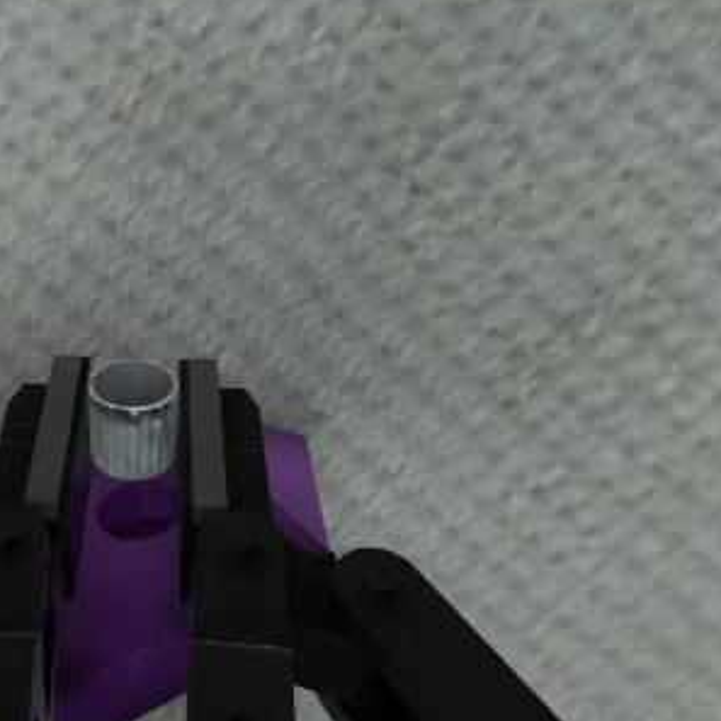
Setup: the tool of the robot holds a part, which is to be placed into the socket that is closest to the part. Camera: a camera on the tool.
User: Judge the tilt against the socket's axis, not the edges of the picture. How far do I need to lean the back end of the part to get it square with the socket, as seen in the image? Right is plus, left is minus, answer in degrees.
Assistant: -10°
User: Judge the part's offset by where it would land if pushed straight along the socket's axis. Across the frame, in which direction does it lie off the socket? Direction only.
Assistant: right
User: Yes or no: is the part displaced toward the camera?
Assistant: Yes
